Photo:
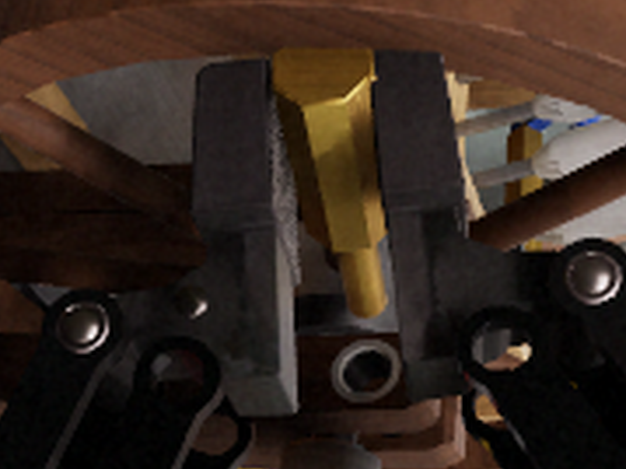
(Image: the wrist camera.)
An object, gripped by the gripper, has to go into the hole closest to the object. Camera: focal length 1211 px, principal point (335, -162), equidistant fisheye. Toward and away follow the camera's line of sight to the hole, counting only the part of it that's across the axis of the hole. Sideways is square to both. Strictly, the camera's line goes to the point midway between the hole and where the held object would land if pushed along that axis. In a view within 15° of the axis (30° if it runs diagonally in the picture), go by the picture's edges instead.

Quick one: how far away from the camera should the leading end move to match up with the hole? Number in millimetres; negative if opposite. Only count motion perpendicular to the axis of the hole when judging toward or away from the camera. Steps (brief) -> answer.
Leading end at (367, 304), hole at (365, 371)
Gap along the axis ≈ 3.8 mm
Pushed straight in, it lands at (376, 318)
Its miss has a component of 38.1 px further from the camera
Scale that way ≈ 6.58 px/mm
Offset = 38.1 / 6.58 = 5.8 mm
Answer: -5.8
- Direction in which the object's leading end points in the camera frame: [0.12, 0.79, 0.60]
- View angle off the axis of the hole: 31°
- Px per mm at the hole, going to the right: 8.0
